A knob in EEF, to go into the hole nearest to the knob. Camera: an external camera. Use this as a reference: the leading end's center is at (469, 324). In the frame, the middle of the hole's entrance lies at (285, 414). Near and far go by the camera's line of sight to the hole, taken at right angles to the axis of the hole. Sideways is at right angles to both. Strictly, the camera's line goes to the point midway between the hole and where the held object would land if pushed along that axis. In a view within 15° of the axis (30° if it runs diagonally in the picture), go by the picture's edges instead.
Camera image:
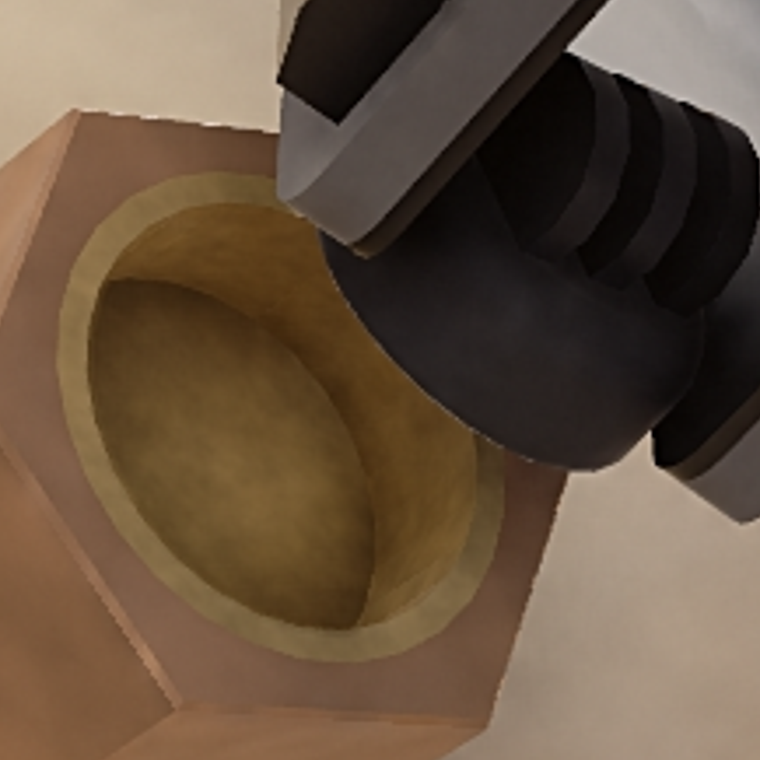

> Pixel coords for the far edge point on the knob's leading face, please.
(546, 286)
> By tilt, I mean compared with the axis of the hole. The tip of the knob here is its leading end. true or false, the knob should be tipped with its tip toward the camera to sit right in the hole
false
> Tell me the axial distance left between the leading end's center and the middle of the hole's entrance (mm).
9 mm
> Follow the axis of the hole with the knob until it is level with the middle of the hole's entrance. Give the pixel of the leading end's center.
(394, 378)
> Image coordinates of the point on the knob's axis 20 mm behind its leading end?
(663, 119)
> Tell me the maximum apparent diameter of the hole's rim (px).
462 px
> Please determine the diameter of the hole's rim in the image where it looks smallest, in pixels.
342 px
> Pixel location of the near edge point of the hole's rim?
(140, 517)
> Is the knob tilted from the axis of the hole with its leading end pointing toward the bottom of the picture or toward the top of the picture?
down
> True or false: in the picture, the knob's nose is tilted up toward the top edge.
False
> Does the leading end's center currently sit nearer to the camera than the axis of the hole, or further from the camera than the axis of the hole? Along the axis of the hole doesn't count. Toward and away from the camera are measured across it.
further
